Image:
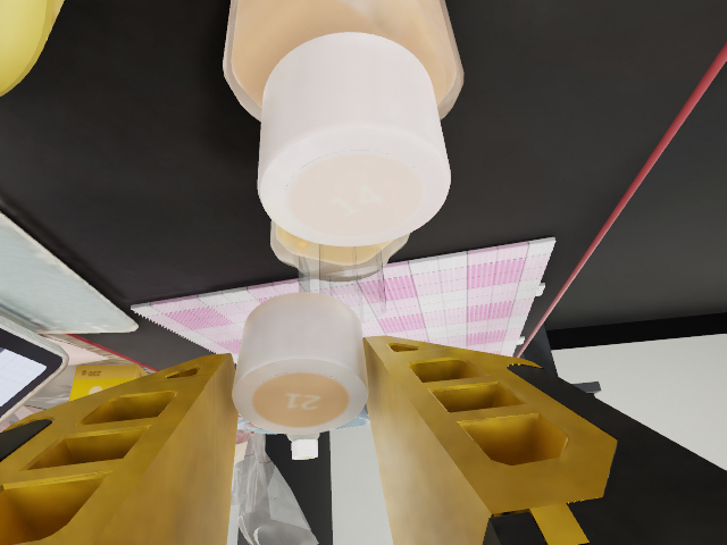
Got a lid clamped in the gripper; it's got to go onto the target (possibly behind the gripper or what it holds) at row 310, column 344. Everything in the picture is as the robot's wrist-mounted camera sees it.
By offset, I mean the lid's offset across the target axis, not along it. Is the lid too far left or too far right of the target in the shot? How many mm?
Left, 10 mm
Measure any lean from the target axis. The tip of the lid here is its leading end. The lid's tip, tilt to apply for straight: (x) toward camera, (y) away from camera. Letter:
x
